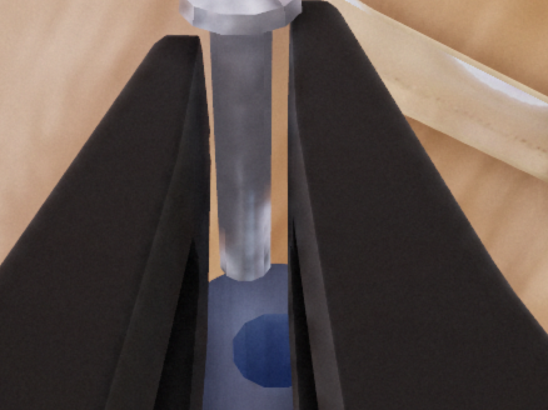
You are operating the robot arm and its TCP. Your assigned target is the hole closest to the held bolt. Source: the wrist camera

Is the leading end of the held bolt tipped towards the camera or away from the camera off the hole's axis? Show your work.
If it were straight, the held bolt would be seen about 41° from end-on
It's seen about 45° from end-on
Its rear end leans 45 - 41 = 4° away from the camera, so its leading end points towards the camera
Answer: towards
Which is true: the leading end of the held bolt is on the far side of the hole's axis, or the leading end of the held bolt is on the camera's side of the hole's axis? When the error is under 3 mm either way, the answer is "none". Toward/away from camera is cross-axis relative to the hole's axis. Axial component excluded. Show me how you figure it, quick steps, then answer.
Leading end at [245, 262], hole at [275, 349]
Gap along the axis ≈ 13.1 mm
Pushed straight in, it lands at [248, 348]
Its miss has a component of 1.2 px away from the camera
Scale that way ≈ 8.4 px/mm
Offset = 1.2 / 8.4 = 0.1 mm
Answer: none
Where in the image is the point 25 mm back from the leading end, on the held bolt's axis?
[240, 7]
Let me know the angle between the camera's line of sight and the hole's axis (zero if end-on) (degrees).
35°
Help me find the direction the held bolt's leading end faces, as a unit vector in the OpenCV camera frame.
[0.00, 0.78, 0.62]
